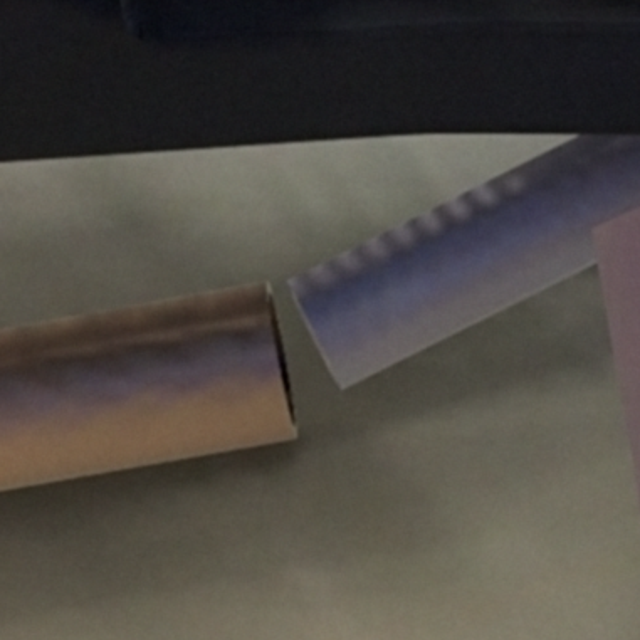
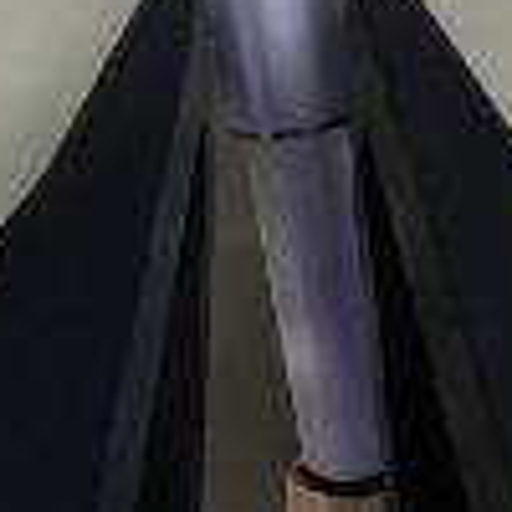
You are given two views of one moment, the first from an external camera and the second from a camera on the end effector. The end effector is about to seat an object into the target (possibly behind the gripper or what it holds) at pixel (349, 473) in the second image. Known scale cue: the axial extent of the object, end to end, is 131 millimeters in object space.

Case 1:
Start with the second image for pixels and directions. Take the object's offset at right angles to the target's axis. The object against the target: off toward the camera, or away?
toward the camera
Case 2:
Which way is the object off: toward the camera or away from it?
Toward the camera, 2 mm.
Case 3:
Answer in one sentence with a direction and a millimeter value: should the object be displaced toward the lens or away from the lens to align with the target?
It should be displaced 2 mm away from the lens.
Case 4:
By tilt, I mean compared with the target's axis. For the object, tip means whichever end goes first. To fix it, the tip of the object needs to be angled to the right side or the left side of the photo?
It needs to be angled to the left side.
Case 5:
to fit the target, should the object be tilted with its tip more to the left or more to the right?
left
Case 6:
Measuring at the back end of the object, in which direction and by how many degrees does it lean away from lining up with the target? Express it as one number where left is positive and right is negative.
+10°
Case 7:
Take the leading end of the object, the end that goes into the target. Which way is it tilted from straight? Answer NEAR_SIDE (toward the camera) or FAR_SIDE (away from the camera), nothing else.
FAR_SIDE
